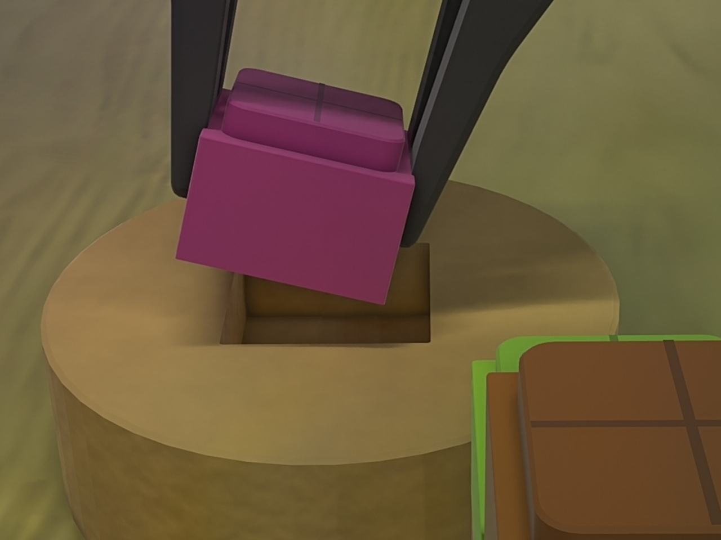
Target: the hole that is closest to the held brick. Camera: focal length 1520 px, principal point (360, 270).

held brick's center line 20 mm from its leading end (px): (313, 127)
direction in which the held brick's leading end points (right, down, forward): [-0.23, 0.92, 0.32]
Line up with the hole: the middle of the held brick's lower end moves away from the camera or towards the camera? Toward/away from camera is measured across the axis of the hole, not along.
away
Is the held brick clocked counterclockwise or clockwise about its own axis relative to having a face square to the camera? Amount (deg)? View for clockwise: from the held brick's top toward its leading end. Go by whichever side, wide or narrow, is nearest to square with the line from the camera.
counterclockwise, 1°
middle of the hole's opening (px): (330, 290)
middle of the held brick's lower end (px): (285, 248)
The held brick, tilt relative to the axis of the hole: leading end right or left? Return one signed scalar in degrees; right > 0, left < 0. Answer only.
-15
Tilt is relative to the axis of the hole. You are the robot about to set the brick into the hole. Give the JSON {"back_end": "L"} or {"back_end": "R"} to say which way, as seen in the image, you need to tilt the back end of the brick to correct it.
{"back_end": "L"}
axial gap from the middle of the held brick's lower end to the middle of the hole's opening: 10 mm
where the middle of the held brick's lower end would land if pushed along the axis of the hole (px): (289, 300)
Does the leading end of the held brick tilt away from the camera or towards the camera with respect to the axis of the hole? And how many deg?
towards, 9°
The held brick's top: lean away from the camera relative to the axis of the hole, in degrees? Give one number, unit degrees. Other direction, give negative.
9
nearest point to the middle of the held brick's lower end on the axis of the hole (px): (327, 238)
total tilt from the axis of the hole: 18°
